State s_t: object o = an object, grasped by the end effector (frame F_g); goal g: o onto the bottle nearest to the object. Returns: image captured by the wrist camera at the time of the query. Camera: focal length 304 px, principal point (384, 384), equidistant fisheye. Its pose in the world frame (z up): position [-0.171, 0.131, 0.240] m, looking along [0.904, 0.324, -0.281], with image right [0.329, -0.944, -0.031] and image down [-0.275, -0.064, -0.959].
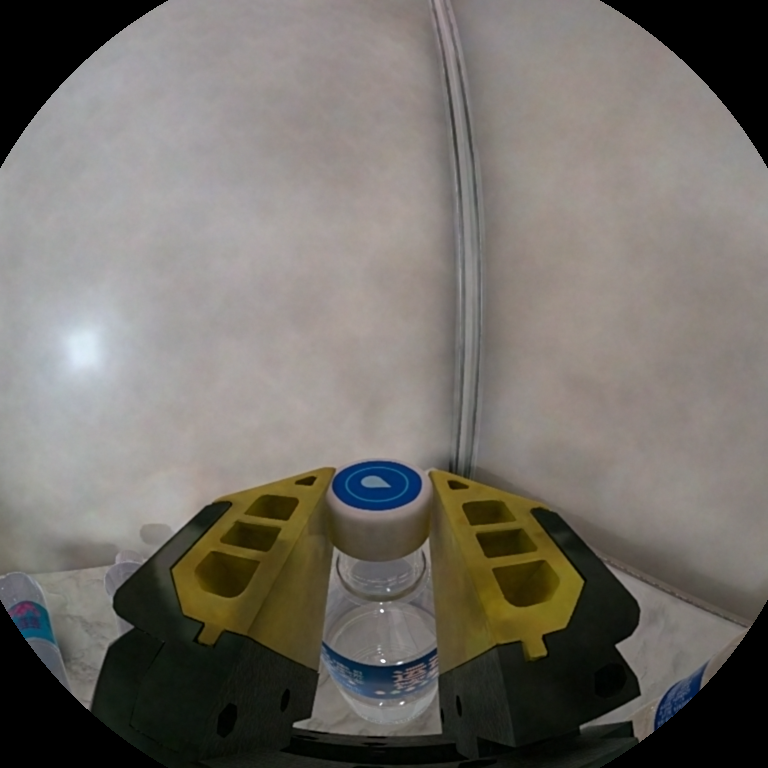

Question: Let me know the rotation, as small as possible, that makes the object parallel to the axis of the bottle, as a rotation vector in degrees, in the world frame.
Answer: [0, -1, 0]
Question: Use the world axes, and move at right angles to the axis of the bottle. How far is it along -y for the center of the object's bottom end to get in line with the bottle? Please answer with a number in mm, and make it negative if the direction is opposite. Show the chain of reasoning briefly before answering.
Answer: Move right ≈ 0.1 mm, along [0.38, -0.93, 0.00]
Move farther from the camera ≈ 1.8 mm, along [0.93, 0.38, 0.00]
y: 0.1 × -0.93 + 1.8 × 0.38 = 0.6 mm
=> -0.6
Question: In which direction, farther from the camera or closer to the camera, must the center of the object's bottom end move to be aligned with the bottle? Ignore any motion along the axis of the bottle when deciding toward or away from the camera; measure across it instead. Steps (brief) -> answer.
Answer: Bottom at (378, 524), bottle at (379, 533)
Gap along the axis ≈ 5.8 mm
Pushed straight on, it lands at (379, 537)
Its miss has a component of 4.0 px closer to the camera
Scale that way ≈ 2.2 px/mm
Offset = 4.0 / 2.2 = 1.8 mm
=> farther
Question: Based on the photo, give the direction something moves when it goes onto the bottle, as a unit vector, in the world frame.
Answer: [0.00, 0.00, -1.00]
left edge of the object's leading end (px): (326, 524)
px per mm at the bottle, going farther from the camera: 2.2
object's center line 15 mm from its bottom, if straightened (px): (376, 483)
